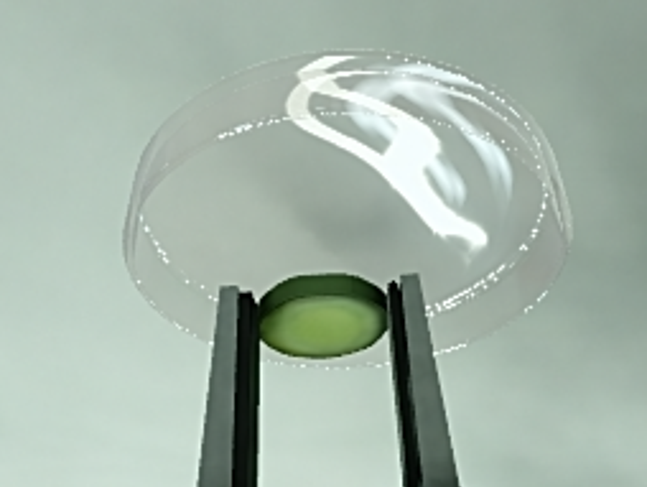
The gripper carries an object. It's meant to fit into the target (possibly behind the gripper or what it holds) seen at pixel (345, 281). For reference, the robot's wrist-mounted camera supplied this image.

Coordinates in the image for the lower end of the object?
[323, 310]
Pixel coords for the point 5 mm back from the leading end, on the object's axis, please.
[323, 328]
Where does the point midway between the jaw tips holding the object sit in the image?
[320, 298]
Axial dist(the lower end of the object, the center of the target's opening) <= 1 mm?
No
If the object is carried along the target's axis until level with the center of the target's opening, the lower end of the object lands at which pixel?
[322, 284]
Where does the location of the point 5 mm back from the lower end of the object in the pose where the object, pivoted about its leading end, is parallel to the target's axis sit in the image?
[323, 328]
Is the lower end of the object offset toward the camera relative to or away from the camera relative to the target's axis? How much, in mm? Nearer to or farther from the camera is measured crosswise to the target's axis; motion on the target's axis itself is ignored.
Away, 1 mm
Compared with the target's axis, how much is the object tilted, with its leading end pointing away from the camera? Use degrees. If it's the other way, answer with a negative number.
2
